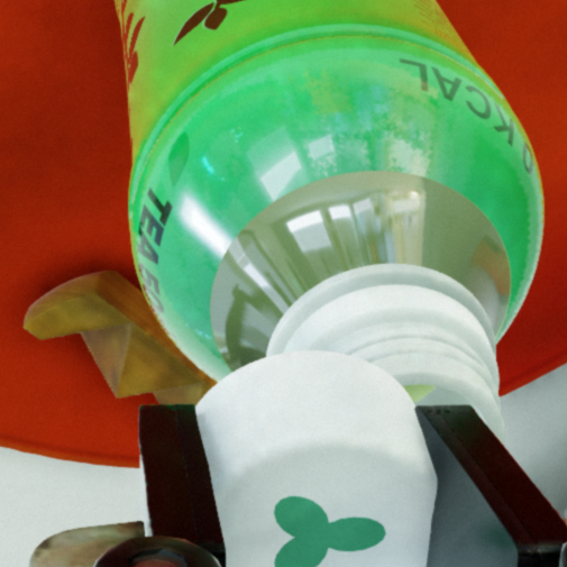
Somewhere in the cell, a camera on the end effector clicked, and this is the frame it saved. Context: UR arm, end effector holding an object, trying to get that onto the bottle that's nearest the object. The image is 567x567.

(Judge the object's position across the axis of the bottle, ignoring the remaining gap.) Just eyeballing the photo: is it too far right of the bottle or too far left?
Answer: It's too far left.
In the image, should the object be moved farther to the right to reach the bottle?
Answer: Yes
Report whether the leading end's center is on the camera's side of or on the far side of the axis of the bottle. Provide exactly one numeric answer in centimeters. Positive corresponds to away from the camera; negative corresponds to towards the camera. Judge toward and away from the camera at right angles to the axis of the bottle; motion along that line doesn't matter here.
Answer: -0.9
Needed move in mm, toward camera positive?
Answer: -9 mm
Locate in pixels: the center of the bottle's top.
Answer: [409, 450]
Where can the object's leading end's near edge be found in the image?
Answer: [271, 351]
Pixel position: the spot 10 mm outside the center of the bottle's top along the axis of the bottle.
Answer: [426, 503]
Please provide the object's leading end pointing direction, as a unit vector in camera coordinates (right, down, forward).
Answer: [-0.02, -0.51, 0.86]
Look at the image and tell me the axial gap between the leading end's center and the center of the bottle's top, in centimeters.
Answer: 0.4 cm
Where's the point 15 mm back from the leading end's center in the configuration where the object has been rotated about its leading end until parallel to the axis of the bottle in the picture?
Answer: [318, 526]
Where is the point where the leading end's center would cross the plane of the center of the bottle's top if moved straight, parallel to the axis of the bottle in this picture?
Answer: [295, 424]
